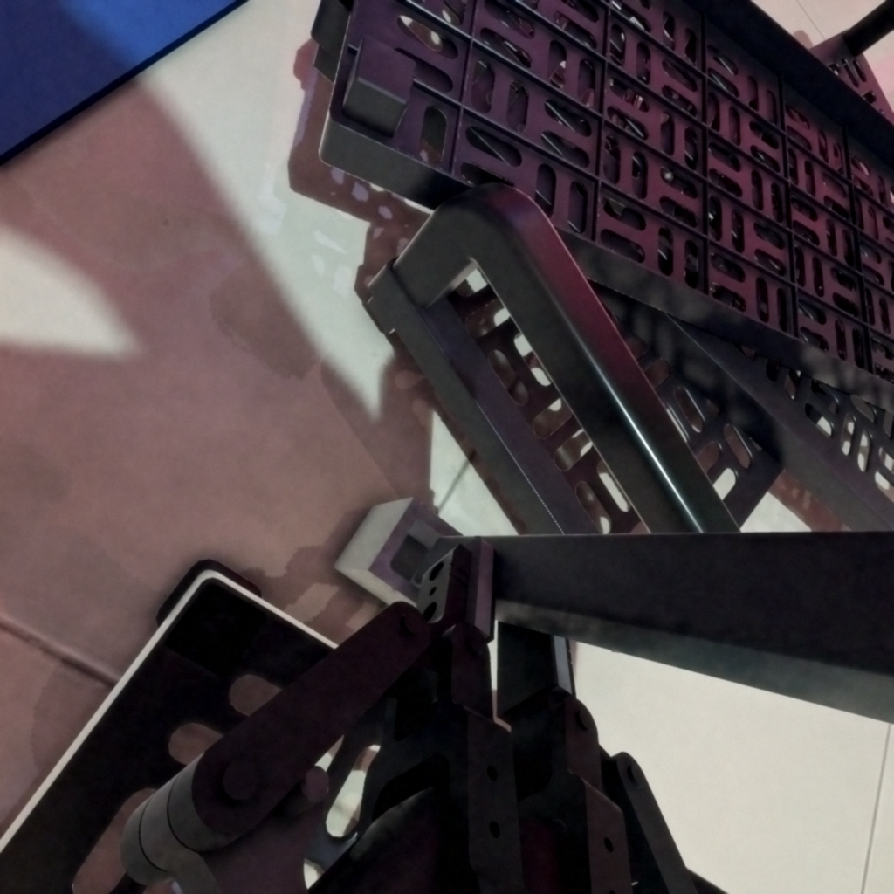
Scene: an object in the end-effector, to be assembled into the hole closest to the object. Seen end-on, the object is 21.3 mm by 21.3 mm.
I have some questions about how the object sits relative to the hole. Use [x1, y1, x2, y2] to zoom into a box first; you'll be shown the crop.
[360, 440, 580, 660]
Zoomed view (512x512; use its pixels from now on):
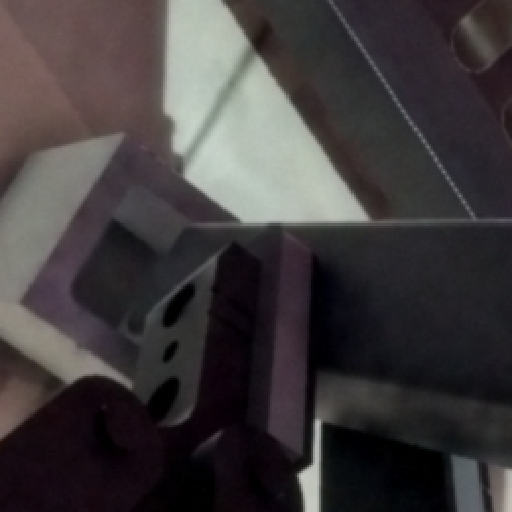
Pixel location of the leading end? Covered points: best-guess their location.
(203,307)
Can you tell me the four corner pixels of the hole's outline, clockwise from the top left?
(135,179), (233,253), (169,367), (64,293)
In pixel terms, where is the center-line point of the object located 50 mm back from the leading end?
(366,328)
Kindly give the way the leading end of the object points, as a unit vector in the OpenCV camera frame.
[-0.43, 0.15, 0.89]
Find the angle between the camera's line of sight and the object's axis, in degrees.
26°
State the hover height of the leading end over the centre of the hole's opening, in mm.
2.3 mm
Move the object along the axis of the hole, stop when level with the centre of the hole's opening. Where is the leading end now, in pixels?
(197,307)
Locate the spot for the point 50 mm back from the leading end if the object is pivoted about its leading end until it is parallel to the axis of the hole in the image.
(369,321)
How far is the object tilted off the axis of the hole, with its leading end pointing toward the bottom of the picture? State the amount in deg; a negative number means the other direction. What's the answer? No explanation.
-1
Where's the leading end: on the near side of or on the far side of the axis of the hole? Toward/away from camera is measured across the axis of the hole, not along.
far side
